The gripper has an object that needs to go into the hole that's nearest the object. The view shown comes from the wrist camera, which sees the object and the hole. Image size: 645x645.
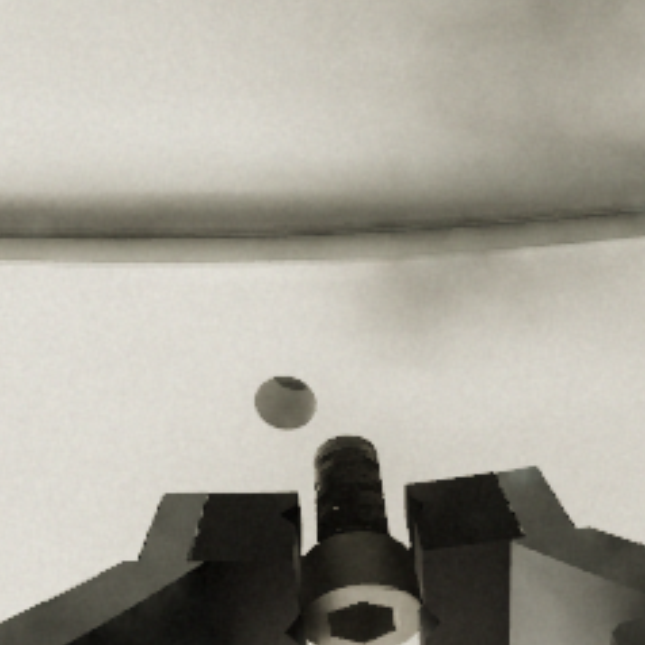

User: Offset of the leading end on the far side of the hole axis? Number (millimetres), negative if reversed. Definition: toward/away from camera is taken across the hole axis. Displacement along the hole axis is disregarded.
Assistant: -2.4
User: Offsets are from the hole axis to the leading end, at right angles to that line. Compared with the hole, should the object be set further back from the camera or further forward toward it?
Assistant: Further back
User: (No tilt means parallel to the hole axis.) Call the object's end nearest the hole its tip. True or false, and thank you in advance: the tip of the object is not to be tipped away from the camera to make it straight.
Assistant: False
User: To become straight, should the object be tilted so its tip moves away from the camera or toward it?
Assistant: It should be tilted so its tip moves away from the camera.
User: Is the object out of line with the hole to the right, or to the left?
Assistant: right
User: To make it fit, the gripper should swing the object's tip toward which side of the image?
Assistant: Right
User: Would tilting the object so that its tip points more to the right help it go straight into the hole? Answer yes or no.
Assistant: yes
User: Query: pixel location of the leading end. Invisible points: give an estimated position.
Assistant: (345, 456)
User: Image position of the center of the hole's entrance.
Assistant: (285, 403)
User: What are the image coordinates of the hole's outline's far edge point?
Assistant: (280, 428)
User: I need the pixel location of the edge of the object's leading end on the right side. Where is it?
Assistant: (377, 458)
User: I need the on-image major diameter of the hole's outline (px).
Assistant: 61 px
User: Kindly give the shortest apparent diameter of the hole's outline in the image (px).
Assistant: 52 px
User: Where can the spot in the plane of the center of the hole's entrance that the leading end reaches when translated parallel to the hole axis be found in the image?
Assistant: (351, 401)
